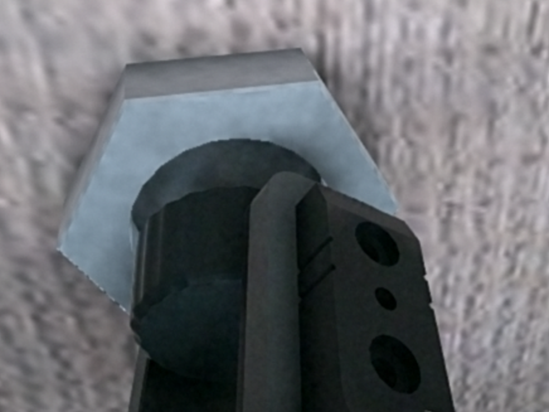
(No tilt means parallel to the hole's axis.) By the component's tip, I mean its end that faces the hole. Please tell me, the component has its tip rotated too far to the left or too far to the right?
Too far to the right.
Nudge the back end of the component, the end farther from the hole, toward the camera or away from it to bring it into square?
Toward the camera
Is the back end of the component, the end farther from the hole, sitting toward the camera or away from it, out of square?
Away from it
